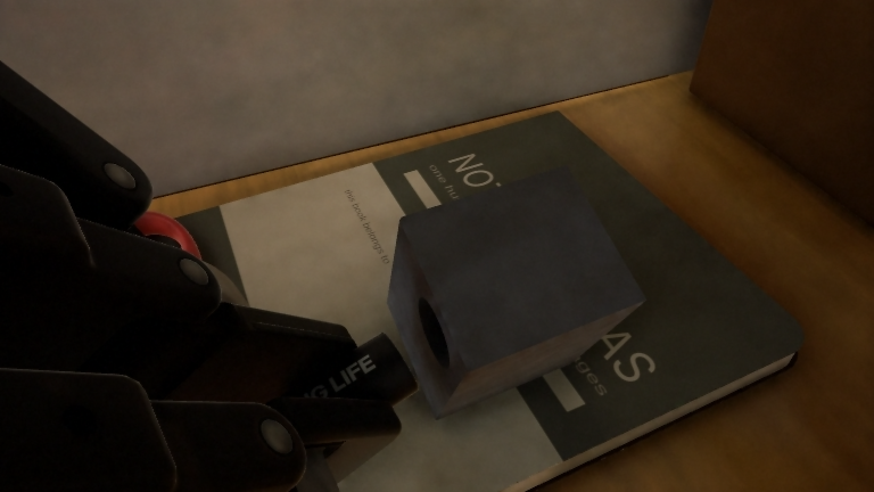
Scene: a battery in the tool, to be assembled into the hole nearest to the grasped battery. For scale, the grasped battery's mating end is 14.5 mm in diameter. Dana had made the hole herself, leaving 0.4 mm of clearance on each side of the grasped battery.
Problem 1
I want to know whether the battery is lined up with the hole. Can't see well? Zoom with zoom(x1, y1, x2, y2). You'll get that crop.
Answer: zoom(320, 280, 480, 440)
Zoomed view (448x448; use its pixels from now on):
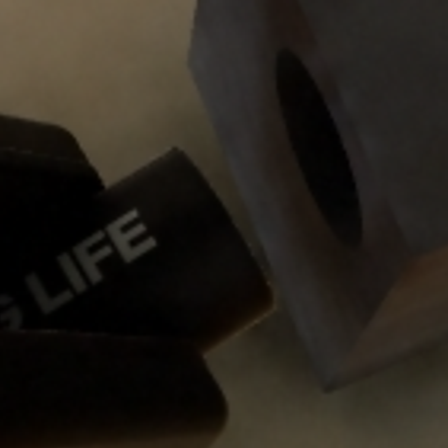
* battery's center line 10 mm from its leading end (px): (112, 299)
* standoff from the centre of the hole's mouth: 7.0 mm
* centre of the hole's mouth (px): (317, 148)
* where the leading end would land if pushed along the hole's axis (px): (314, 190)
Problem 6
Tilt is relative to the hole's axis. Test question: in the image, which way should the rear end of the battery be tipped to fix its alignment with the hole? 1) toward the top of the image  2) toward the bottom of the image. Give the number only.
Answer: 1
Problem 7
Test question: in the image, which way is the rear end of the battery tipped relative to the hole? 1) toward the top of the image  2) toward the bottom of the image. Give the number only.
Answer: 2
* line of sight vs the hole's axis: 77 deg
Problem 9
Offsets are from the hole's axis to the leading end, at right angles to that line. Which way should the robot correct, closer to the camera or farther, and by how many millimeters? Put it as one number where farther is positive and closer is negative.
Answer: -5.5 mm
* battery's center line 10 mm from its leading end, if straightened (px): (101, 273)
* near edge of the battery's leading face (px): (236, 224)
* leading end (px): (228, 223)
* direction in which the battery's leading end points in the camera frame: [0.83, -0.51, 0.21]
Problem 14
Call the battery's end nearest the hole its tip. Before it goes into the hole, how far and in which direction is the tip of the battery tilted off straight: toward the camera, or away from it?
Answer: 6° toward the camera
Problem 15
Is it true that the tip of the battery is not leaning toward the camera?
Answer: No
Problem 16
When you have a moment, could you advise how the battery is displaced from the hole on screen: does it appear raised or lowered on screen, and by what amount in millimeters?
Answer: Lowered, 2.8 mm
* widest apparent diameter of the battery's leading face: 194 px
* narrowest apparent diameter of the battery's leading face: 13 px
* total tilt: 13 deg
